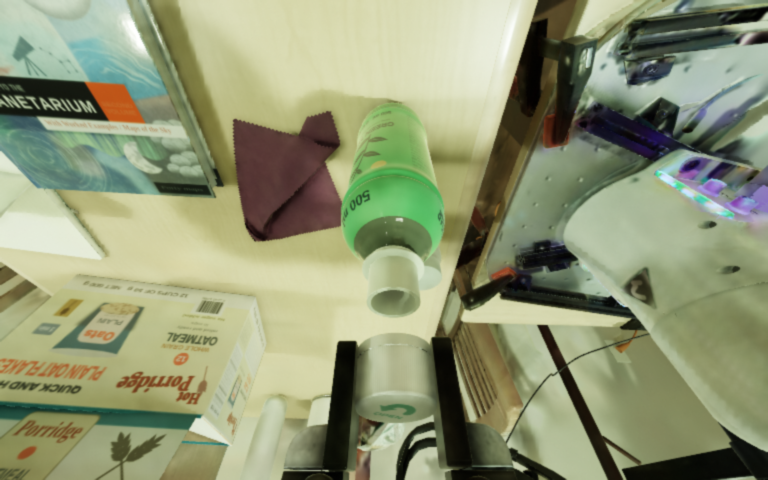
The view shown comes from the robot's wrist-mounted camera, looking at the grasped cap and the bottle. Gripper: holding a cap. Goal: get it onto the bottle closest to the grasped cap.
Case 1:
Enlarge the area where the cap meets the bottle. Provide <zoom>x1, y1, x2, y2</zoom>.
<zoom>290, 240, 510, 460</zoom>
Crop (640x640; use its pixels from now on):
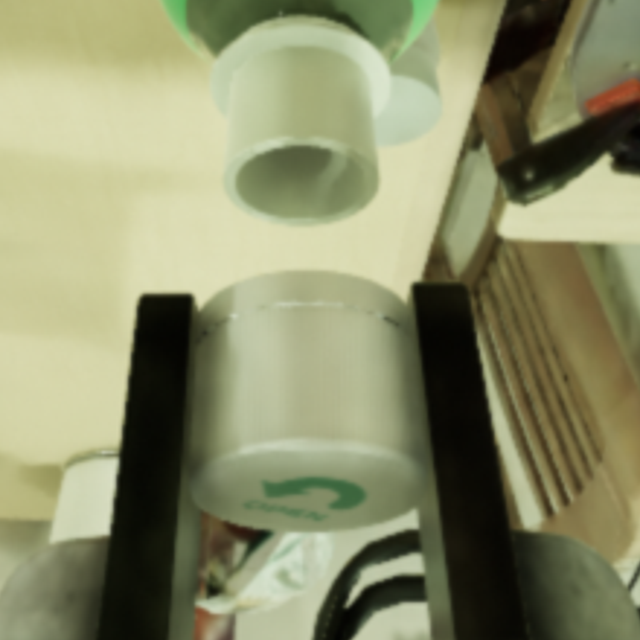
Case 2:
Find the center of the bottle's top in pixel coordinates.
(300, 186)
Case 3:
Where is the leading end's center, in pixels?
(304, 327)
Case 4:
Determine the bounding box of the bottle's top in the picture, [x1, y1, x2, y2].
[222, 137, 380, 227]
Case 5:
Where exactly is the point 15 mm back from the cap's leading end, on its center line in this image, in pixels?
(307, 443)
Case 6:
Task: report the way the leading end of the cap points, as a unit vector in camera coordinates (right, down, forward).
[0.00, -0.63, 0.77]
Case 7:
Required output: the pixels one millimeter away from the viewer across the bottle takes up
3.5
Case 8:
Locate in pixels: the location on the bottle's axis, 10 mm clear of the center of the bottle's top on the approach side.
(301, 243)
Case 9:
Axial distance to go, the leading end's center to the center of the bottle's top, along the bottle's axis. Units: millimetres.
21.7 mm
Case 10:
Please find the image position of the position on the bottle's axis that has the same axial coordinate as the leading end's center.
(302, 320)
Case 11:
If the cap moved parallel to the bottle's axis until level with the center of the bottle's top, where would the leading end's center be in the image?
(302, 194)
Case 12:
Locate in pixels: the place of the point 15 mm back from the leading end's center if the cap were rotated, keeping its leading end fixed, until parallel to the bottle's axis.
(305, 446)
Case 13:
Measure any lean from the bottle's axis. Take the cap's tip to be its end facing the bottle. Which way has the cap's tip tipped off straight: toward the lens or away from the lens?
Away from the lens, by 3°.
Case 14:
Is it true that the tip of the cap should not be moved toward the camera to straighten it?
No
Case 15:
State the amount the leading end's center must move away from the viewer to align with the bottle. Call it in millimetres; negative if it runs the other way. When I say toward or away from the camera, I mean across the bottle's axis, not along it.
-2.4
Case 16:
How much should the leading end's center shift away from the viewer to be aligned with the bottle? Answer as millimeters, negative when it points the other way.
-2.4
